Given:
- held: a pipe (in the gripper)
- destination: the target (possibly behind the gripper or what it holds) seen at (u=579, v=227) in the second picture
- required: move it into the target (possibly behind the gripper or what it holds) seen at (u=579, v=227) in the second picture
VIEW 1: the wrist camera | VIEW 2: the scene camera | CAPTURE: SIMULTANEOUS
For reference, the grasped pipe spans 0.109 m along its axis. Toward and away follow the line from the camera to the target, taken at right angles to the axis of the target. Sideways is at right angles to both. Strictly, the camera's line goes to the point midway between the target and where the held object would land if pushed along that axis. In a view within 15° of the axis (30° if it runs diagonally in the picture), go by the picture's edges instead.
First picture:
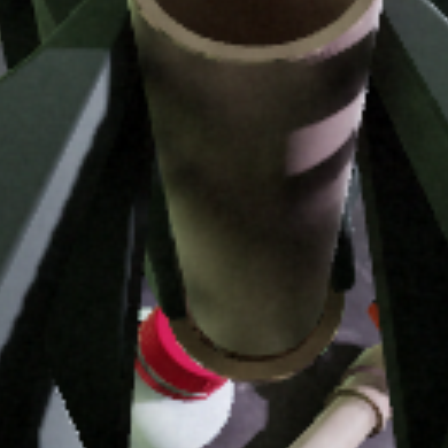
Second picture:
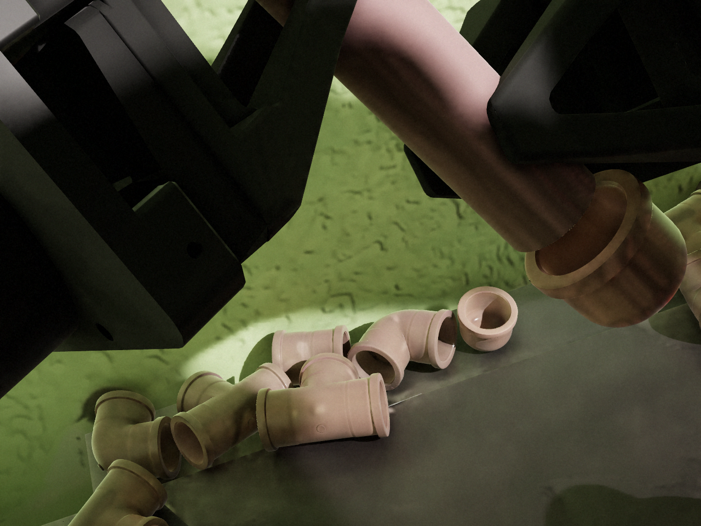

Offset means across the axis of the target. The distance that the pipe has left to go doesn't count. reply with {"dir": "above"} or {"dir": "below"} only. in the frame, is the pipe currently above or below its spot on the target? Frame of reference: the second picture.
{"dir": "below"}
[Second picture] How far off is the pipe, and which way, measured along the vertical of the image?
1.3 mm toward the bottom
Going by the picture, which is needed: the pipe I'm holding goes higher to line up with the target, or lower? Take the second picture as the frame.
higher
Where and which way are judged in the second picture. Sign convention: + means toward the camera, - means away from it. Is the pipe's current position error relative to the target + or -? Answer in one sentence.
The error is +.
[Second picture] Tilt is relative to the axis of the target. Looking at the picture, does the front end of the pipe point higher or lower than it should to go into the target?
lower
